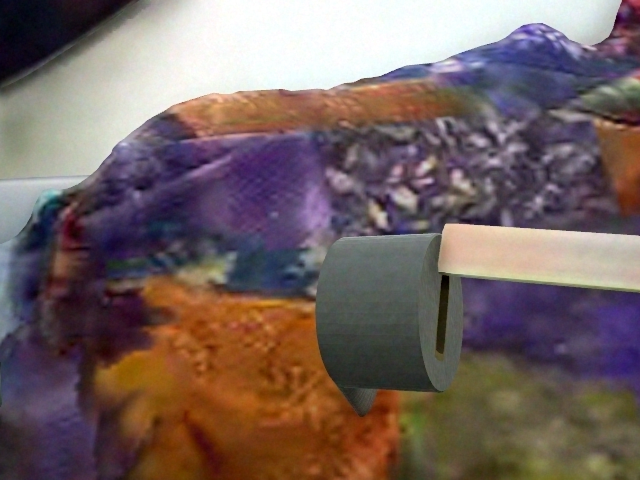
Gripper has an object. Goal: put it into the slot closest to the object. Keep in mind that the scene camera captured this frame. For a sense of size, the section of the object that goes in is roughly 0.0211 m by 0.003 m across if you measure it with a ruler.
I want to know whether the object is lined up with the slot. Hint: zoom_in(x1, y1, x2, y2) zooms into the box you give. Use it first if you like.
zoom_in(290, 80, 640, 430)
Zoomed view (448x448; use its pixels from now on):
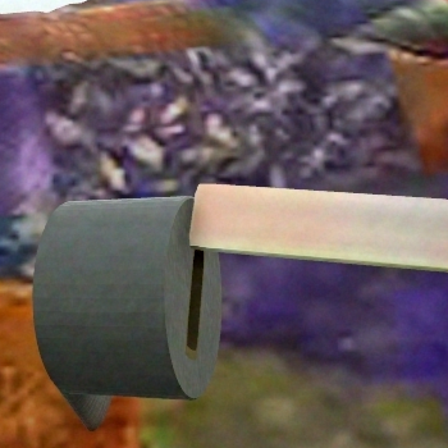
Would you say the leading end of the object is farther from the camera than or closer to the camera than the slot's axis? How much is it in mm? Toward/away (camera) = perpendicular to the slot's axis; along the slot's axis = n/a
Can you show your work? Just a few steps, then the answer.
Leading end at (191, 215), slot at (195, 297)
Gap along the axis ≈ 1.0 mm
Pushed straight in, it lands at (187, 215)
Its miss has a component of 6.7 px closer to the camera
Scale that way ≈ 1.18 px/mm
Offset = 6.7 / 1.18 = 5.7 mm
=> Closer, 5.7 mm
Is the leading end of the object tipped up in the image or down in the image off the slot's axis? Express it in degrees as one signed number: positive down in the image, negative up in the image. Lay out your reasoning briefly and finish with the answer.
Leading end at (191, 215)
30 mm back along its center line: (319, 224)
If it were straight, that would be at (317, 210)
The difference has a component of 13.5 px down in the image
At about 4.31 px/mm, that's 13.5 / 4.31 = 3.1 mm
Its rear end leans asin(3.1 / 30) = 6° that way, so its leading end points up in the image
=> -6
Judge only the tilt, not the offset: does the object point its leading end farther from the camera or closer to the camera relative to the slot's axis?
Closer
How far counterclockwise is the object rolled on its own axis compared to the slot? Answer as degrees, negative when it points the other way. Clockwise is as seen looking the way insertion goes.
-20
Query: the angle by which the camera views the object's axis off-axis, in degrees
82°
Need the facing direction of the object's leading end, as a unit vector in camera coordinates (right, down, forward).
[-0.95, -0.07, 0.30]
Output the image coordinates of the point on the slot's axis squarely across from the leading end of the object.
(199, 297)
